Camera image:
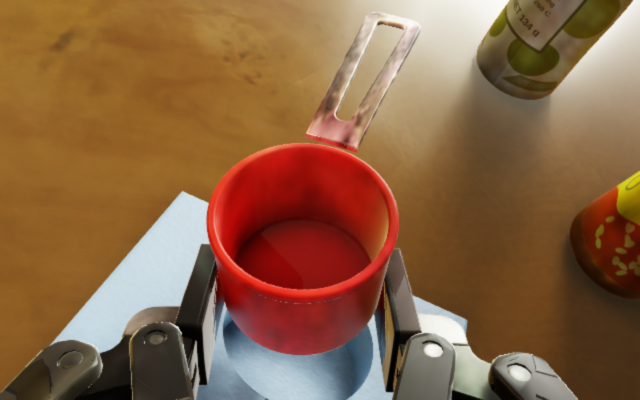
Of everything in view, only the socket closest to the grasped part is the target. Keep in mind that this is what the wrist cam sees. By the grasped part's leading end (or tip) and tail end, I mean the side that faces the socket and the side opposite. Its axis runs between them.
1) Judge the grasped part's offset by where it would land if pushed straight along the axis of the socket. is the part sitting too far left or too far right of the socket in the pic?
too far left

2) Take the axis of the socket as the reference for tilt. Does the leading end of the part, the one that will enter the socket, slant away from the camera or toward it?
away

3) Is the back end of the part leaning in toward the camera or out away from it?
toward

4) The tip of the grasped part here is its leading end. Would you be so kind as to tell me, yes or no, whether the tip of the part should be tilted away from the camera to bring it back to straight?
No

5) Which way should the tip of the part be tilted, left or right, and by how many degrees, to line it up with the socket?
Left, 10 degrees
